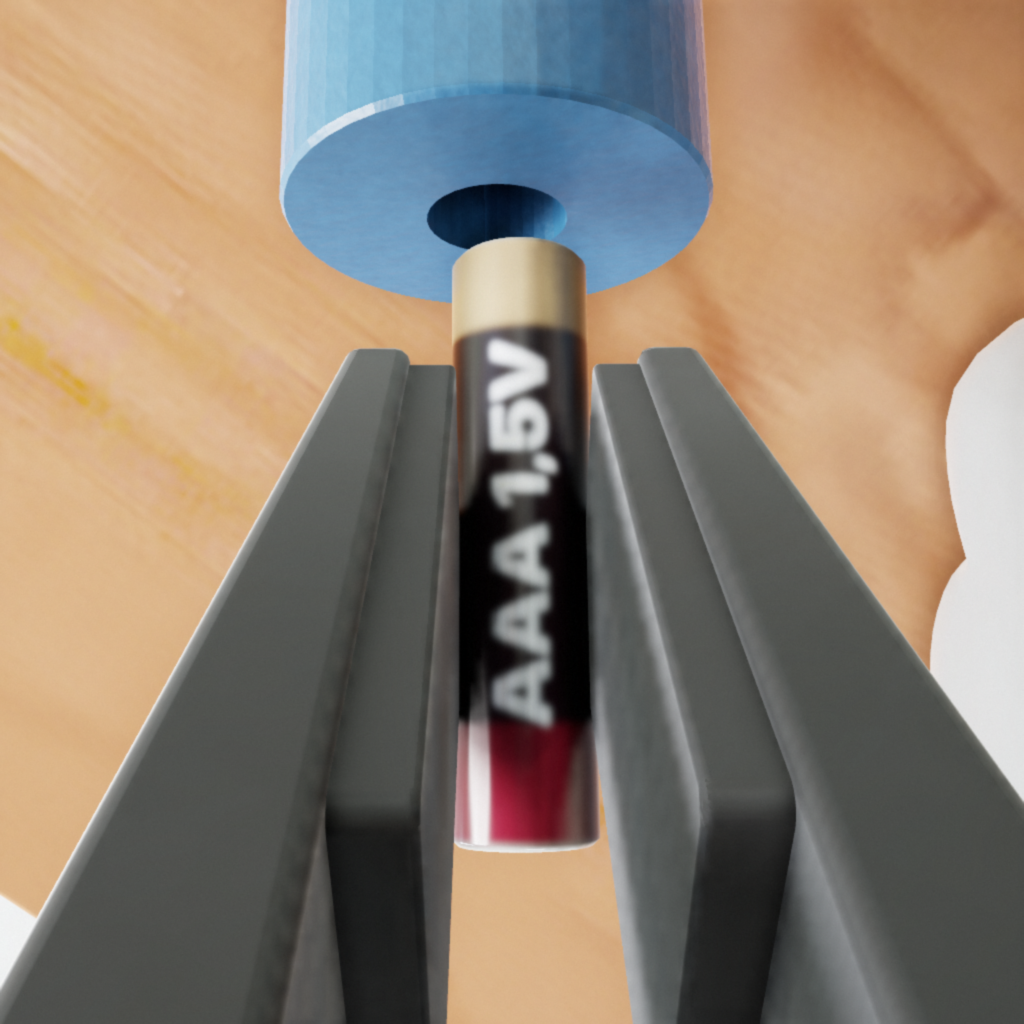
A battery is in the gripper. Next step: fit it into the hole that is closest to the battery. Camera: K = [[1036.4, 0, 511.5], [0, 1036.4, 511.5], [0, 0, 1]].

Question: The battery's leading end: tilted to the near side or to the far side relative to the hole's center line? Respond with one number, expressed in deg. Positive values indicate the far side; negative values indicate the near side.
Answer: 0

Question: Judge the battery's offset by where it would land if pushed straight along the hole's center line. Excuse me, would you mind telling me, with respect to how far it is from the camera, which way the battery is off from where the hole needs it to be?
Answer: Too near the camera

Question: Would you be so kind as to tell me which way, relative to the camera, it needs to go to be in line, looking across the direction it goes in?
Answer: Away from the camera

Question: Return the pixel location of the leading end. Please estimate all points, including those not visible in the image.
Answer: (518, 249)

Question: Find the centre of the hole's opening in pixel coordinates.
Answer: (497, 220)

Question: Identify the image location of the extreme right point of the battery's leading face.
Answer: (581, 248)

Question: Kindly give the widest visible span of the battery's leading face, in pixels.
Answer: 125

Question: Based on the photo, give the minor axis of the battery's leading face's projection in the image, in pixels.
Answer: 56

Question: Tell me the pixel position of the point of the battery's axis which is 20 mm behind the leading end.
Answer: (521, 499)

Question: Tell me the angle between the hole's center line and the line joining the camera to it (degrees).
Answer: 62

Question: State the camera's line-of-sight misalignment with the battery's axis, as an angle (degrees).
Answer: 64

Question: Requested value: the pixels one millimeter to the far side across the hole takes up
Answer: 6.0

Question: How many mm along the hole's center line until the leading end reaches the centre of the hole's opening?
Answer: 3.8 mm

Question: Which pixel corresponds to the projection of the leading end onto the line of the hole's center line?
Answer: (497, 264)

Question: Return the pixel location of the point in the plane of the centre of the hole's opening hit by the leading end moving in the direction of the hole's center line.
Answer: (518, 204)
